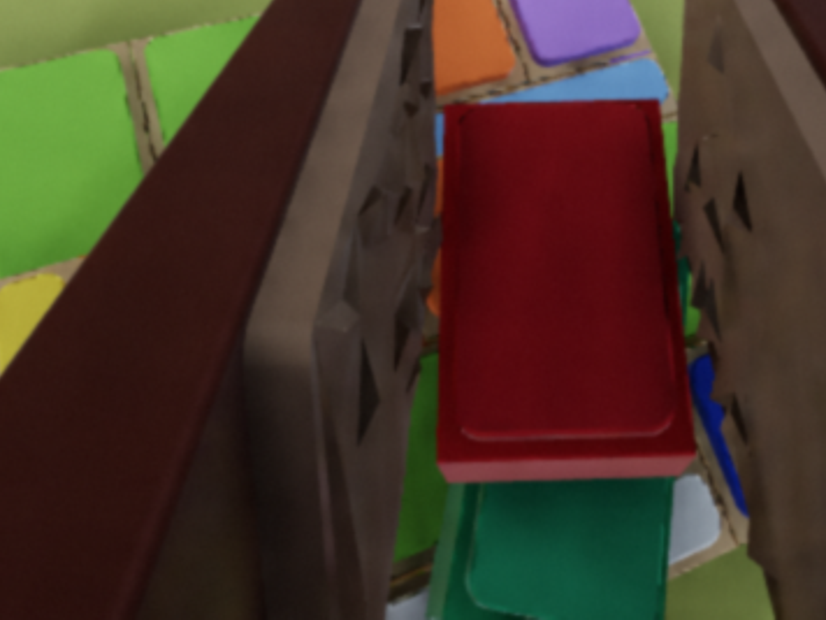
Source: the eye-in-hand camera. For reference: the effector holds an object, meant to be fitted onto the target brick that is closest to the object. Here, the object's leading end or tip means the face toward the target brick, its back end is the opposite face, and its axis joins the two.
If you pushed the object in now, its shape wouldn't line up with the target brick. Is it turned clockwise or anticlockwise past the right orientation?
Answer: It's turned anticlockwise past it.

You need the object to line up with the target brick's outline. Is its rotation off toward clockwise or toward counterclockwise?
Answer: It's off toward counterclockwise.

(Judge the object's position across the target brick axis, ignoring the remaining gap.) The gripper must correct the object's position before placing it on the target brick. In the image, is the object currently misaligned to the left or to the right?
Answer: To the left

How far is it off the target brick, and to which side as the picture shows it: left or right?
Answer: 4 mm to the left

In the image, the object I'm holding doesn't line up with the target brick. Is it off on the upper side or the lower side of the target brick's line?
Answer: upper

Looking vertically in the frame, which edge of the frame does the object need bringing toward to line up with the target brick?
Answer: The bottom edge

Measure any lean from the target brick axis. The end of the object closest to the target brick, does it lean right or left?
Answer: It leans right.

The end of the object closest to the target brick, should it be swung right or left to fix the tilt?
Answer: It should be swung left.
